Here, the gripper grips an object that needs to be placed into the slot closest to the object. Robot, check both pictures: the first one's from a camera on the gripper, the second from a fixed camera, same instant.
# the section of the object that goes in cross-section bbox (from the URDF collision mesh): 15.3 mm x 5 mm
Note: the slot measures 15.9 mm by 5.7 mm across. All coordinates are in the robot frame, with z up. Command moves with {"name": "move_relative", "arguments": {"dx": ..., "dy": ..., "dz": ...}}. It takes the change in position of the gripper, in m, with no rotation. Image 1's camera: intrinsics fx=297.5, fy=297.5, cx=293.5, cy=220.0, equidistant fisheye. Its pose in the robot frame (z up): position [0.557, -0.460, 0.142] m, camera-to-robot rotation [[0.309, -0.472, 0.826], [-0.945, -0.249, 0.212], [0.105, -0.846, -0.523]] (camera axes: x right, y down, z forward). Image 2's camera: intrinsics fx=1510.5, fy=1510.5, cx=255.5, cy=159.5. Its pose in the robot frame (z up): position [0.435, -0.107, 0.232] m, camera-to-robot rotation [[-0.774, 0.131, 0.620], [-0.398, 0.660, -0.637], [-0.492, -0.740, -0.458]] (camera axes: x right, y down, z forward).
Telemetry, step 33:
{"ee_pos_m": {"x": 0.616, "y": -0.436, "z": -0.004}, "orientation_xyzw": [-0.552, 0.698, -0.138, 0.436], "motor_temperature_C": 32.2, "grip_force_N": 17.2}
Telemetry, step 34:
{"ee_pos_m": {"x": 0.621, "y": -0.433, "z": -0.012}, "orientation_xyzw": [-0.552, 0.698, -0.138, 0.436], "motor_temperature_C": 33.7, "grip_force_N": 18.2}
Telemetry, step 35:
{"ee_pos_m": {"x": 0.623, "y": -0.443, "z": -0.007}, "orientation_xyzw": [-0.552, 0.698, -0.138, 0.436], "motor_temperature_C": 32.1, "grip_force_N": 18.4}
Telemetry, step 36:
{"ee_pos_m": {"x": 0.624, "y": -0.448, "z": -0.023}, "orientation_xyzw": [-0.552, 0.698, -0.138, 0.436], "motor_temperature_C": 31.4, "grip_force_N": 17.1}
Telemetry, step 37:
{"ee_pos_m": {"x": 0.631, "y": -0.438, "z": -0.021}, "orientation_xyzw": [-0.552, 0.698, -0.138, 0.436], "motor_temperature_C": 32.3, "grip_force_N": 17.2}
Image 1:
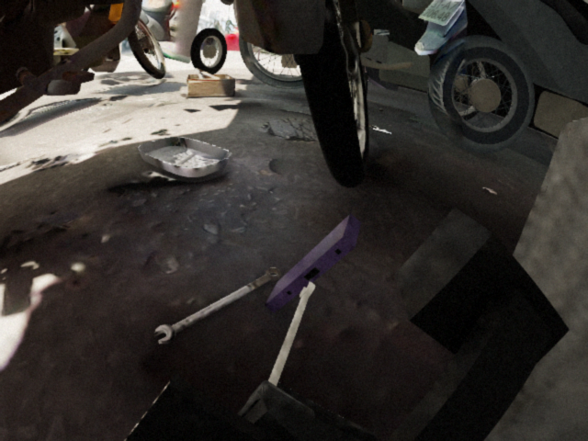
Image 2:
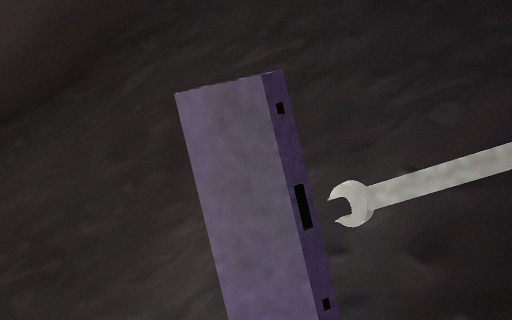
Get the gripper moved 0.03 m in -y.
{"name": "move_relative", "arguments": {"dx": 0.000, "dy": -0.030, "dz": 0.000}}
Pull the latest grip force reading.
17.2 N
